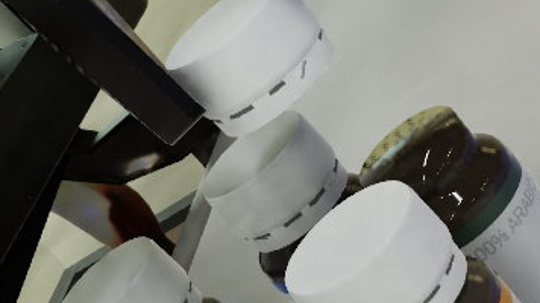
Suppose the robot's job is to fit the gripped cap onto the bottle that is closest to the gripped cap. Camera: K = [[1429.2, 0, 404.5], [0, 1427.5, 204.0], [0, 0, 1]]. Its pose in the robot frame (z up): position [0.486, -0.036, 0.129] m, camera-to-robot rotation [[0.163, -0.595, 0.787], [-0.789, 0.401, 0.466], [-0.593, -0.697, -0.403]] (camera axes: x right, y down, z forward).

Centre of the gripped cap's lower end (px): (280, 89)
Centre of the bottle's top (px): (406, 146)
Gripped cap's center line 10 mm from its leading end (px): (236, 37)
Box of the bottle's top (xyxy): [358, 105, 455, 188]
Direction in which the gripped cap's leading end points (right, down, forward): [0.60, 0.71, 0.38]
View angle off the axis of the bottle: 67.9°
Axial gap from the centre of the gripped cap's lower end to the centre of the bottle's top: 21 mm
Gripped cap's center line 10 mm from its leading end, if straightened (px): (236, 38)
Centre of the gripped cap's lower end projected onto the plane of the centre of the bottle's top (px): (365, 188)

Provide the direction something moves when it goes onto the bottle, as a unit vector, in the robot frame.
[0.00, 0.00, -1.00]

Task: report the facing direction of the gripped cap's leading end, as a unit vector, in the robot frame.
[-0.02, -0.01, -1.00]

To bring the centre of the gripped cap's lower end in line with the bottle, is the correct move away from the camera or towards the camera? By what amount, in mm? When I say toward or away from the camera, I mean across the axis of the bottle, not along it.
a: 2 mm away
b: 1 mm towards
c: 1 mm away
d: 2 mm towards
a

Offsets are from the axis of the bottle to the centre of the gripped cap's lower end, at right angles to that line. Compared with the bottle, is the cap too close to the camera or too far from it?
Too close

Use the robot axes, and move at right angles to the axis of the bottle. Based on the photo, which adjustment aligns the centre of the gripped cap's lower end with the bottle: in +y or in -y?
-y

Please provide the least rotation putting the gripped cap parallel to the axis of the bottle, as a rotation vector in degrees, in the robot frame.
[0, -1, 0]
